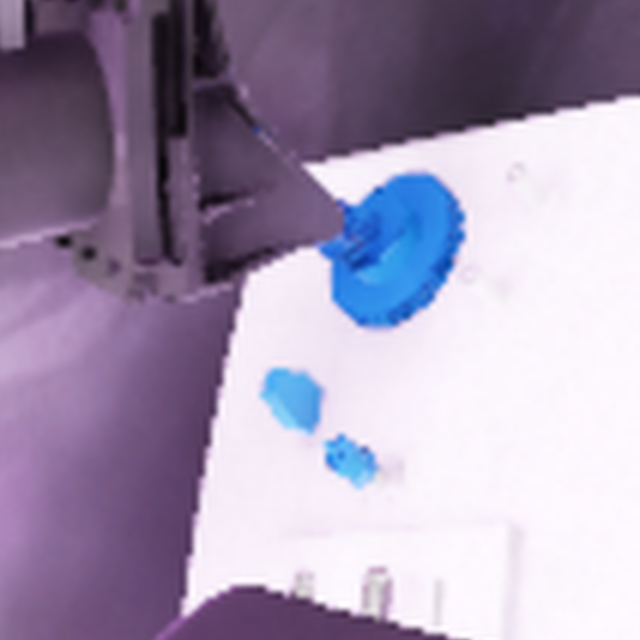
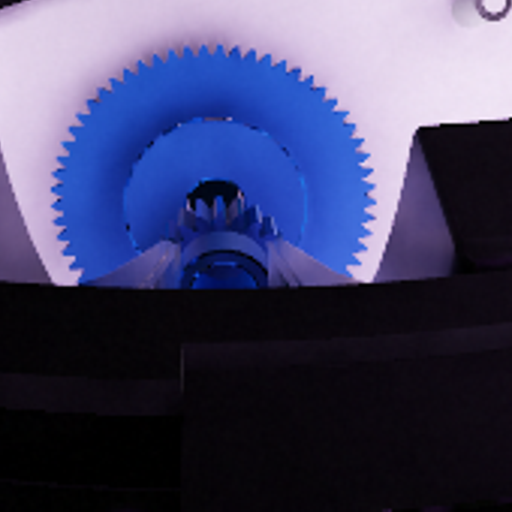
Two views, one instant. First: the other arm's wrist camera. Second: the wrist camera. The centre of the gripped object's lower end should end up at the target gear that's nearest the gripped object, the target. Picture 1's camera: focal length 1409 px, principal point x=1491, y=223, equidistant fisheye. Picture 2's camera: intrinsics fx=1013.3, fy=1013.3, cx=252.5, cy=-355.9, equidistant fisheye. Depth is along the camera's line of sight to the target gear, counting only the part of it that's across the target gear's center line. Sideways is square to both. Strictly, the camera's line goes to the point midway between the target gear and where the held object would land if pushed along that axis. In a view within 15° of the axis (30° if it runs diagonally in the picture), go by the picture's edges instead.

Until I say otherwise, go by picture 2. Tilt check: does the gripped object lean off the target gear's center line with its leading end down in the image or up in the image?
Up
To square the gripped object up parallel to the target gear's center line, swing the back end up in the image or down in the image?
Up
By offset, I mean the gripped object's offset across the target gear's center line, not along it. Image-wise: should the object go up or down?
Up
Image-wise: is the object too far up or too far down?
Too far down
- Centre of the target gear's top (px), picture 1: x=371, y=227
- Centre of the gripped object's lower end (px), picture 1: x=352, y=238
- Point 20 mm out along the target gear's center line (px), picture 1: x=340, y=199
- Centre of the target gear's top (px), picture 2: x=215, y=206
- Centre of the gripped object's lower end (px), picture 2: x=222, y=253
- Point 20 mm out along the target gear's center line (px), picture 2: x=218, y=218
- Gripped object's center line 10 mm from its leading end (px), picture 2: x=223, y=272
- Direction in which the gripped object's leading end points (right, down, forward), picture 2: [-0.05, 0.27, 0.96]
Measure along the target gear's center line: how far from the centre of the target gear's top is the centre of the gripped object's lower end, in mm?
Can't tell exactly at this size: probably 0 to 12 mm. A closer look would help.
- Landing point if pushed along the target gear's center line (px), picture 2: x=220, y=248
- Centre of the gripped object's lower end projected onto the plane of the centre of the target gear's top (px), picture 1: x=362, y=247
